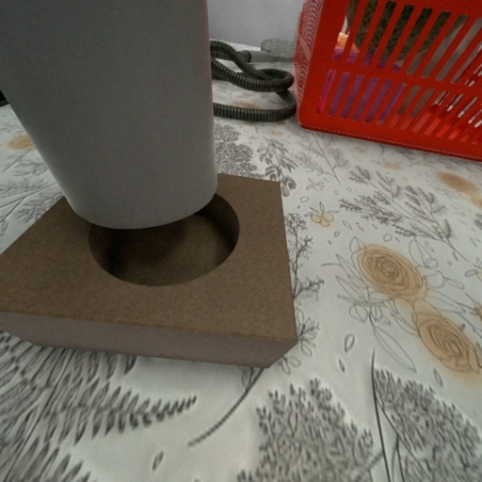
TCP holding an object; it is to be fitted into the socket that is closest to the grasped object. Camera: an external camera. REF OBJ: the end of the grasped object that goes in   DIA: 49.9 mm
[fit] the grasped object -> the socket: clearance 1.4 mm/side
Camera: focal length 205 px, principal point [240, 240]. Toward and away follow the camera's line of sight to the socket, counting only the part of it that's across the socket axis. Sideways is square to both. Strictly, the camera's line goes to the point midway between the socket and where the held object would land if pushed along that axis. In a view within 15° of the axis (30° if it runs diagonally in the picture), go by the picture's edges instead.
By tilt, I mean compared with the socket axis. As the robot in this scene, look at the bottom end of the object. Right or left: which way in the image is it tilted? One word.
right
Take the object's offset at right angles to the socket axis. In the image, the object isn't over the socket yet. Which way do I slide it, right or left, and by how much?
Right, 4.0 mm
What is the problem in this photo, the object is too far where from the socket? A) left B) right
A
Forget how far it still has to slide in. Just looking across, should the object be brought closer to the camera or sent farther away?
closer
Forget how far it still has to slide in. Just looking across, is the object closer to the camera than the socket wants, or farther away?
farther away
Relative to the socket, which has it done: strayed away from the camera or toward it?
away
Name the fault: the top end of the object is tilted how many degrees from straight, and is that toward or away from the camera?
9 degrees away from the camera
